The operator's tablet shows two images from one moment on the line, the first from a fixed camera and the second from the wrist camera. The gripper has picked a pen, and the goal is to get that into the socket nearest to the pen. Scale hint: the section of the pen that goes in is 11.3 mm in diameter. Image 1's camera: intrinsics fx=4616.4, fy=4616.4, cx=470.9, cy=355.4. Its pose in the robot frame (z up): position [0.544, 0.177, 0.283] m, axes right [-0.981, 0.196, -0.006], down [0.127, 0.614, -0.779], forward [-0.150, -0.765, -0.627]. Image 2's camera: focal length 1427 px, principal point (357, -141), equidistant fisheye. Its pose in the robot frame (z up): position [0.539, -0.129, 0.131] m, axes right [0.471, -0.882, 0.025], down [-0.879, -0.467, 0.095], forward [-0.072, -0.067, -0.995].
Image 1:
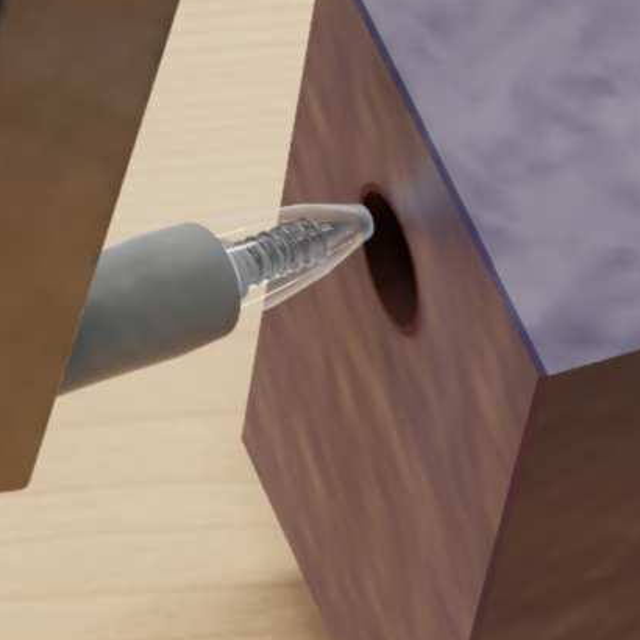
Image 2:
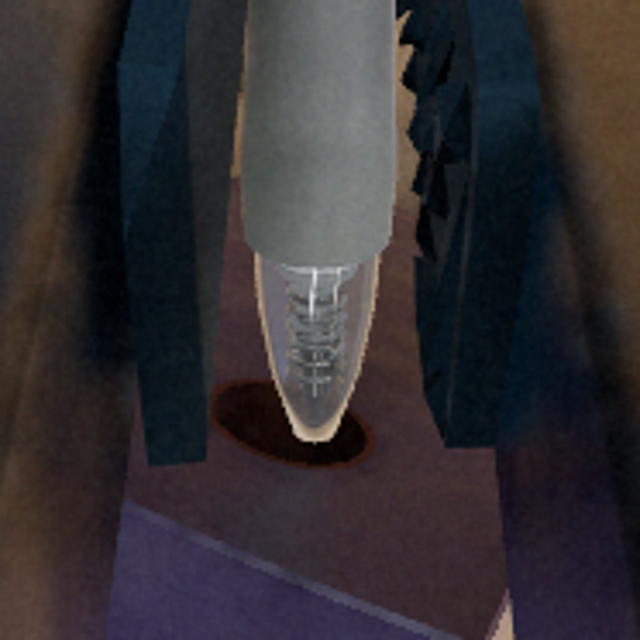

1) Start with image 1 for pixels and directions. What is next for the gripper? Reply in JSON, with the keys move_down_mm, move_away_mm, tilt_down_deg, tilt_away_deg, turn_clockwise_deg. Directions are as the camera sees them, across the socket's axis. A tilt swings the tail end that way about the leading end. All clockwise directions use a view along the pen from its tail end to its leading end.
{"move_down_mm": 4.0, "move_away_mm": 1.2, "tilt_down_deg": -4, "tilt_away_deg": 15, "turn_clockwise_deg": 0}
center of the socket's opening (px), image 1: (389, 259)
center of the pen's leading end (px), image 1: (363, 220)
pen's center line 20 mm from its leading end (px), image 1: (184, 287)
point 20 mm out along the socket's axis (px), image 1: (184, 315)
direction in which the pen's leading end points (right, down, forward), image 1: [0.78, -0.31, 0.55]
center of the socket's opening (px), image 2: (290, 422)
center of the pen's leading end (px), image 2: (315, 430)
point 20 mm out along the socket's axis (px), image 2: (355, 204)
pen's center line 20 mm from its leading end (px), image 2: (316, 207)
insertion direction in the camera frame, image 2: [-0.26, 0.96, 0.09]
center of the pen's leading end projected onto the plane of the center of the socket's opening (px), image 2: (309, 449)
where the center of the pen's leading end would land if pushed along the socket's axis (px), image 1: (381, 215)
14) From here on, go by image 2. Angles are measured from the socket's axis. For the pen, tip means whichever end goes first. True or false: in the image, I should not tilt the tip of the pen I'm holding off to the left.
False
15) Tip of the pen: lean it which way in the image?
Left
